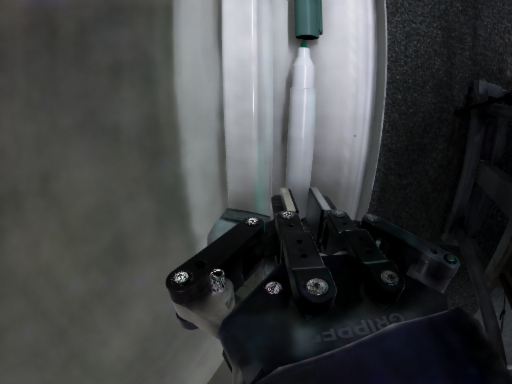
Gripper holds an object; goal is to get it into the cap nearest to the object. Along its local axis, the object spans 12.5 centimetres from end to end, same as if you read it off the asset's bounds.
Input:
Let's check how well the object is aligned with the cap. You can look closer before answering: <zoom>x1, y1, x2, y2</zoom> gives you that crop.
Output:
<zoom>260, 0, 360, 100</zoom>
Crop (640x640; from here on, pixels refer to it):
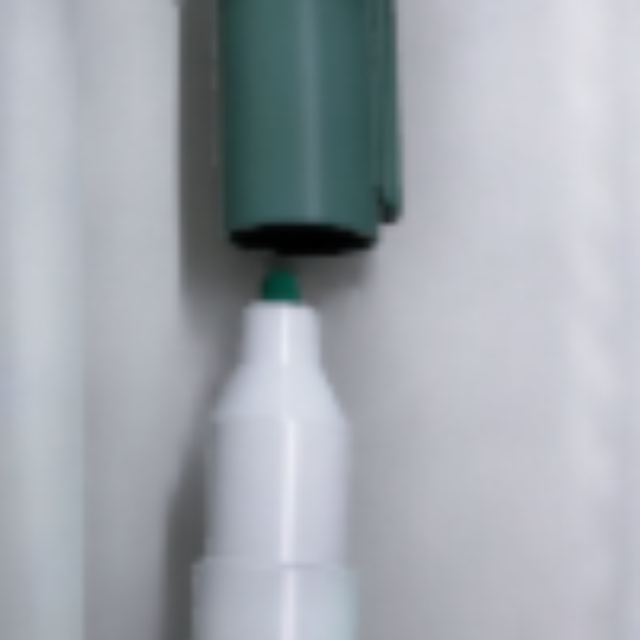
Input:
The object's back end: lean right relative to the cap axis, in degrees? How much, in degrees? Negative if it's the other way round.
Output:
-0.8
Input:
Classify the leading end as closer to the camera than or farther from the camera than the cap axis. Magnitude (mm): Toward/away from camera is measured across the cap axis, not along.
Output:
Unclear from this view: somewhere between 11.0 mm closer and 1.0 mm farther. A closer look or another angle would help.
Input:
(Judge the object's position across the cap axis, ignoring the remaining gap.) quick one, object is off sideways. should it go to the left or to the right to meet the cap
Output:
to the right
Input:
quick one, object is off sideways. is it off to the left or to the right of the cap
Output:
to the left
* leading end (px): (280, 271)
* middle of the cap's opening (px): (299, 239)
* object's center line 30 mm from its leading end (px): (275, 566)
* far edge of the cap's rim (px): (299, 254)
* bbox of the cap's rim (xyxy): [227, 223, 370, 254]
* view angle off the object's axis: 77.4 degrees
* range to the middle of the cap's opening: 15.5 cm
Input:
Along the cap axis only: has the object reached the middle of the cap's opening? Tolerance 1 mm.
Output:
no
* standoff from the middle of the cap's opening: 3.6 mm
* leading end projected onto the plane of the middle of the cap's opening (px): (279, 236)
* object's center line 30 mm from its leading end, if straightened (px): (279, 566)
